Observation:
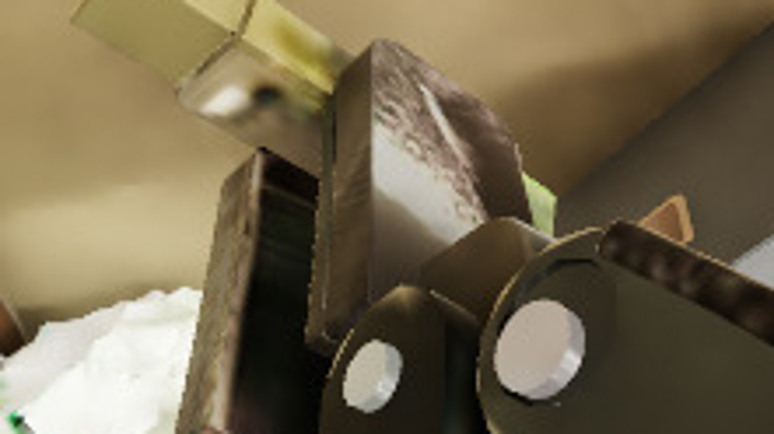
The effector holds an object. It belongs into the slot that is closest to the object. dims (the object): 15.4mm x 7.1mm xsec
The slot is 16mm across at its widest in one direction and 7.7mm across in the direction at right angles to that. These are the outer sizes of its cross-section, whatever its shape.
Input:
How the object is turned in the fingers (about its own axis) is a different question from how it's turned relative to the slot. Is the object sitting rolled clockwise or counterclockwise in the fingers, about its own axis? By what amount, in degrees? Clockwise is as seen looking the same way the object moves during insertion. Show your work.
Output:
Across its leading end, its midline runs from (507, 258) to (512, 211)
Square in the fingers, that would run from (513, 255) to (507, 214)
So it's rolled about 15° clockwise
Answer: 15° clockwise
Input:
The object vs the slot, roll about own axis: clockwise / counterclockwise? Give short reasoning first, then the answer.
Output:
Across its leading end, its midline runs from (507, 258) to (512, 211)
Matched to the slot, that would run from (512, 255) to (507, 214)
So it's rolled about 13° clockwise
Answer: Clockwise
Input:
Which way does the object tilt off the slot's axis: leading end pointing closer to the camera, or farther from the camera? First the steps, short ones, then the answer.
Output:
If it were straight, the object would be seen about 62° from end-on
It's seen about 55° from end-on
Its rear end leans 62 - 55 = 7° closer to the camera, so its leading end points farther from the camera
Answer: Farther
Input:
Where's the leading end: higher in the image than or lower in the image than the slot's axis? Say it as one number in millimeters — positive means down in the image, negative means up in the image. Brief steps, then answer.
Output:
Leading end at (510, 234), slot at (635, 251)
Gap along the axis ≈ 18.2 mm
Pushed straight in, it lands at (610, 294)
Its miss has a component of 50.0 px down in the image
Scale that way ≈ 7.26 px/mm
Offset = 50.0 / 7.26 = 6.9 mm
Answer: 6.9
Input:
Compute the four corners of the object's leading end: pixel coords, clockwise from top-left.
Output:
(471, 230), (556, 191), (553, 239), (465, 275)
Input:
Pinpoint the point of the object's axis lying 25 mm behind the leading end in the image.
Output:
(357, 138)
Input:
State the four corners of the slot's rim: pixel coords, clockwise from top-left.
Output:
(592, 261), (674, 199), (684, 239), (597, 301)
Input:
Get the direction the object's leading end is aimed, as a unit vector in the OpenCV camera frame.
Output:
[0.71, 0.47, 0.52]
